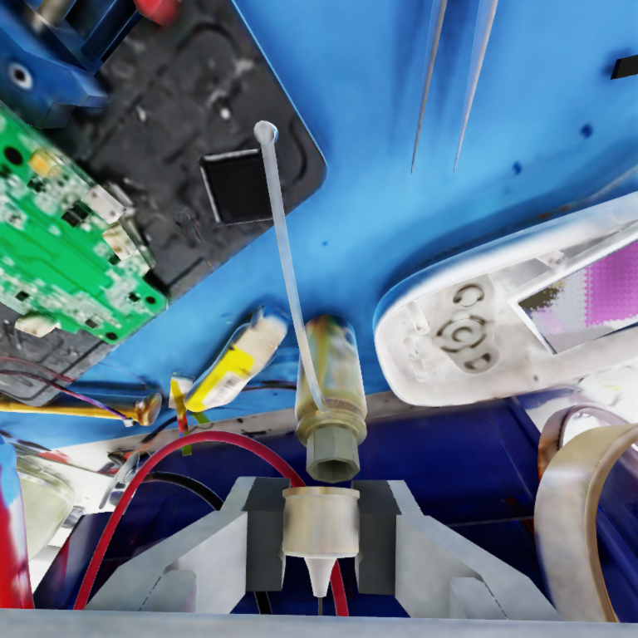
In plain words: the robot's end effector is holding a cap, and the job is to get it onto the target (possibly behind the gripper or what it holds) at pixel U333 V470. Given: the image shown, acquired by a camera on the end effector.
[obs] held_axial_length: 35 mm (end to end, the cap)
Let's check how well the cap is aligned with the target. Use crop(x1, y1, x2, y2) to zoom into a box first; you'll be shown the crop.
crop(220, 358, 500, 638)
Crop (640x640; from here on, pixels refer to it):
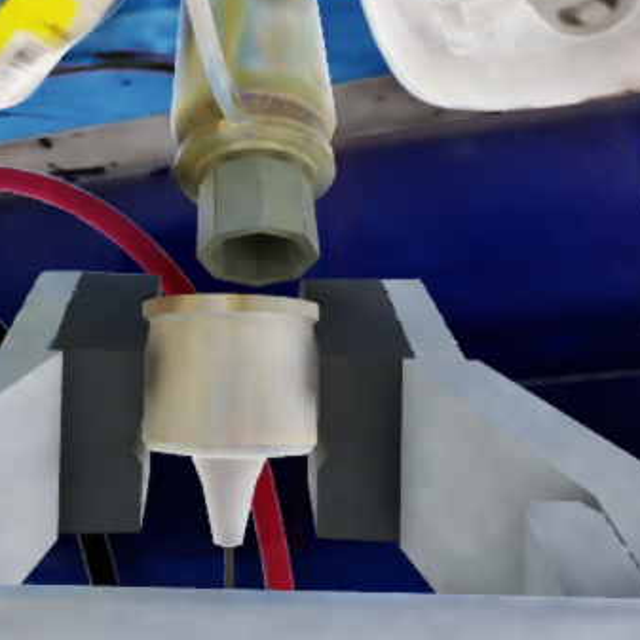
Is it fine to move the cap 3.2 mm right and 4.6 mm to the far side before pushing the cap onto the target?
No. That move goes the wrong way. Tilt the cap's back end 17° to the near side, pivoting on its leading end. Move the cap 3.2 mm right and 4.6 mm to the near side. Then slide it straight on.
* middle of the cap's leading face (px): (230, 305)
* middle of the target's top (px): (258, 257)
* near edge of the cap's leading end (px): (227, 293)
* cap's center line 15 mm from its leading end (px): (228, 483)
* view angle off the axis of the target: 64°
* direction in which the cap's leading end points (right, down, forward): [0.02, -0.79, 0.61]
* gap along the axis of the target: 3.0 mm
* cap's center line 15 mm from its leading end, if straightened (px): (231, 479)
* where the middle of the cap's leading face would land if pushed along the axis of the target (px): (230, 277)
